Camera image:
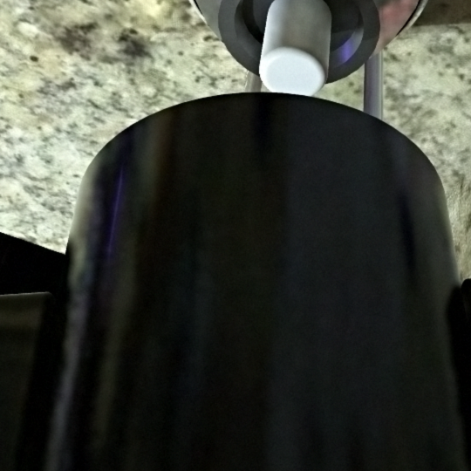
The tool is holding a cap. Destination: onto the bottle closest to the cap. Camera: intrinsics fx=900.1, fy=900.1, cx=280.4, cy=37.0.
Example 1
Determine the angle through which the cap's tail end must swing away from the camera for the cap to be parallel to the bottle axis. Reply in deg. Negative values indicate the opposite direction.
-1
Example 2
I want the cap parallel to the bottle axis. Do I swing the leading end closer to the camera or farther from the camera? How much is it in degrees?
1° farther
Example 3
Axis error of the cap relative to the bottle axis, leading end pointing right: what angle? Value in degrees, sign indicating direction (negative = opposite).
-5
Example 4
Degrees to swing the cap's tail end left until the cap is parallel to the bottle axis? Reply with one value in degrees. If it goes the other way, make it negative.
5
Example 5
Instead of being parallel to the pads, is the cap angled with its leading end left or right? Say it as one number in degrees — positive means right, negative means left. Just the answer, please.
1
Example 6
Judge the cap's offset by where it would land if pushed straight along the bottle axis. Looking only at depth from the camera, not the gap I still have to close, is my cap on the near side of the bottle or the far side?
It's on the near side.
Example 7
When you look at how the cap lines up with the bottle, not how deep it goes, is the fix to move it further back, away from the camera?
Yes
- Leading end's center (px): (262, 221)
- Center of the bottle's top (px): (292, 77)
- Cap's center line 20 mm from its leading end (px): (260, 352)
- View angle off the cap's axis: 53°
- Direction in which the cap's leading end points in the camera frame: [0.00, -0.66, 0.75]
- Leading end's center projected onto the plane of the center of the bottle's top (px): (283, 61)
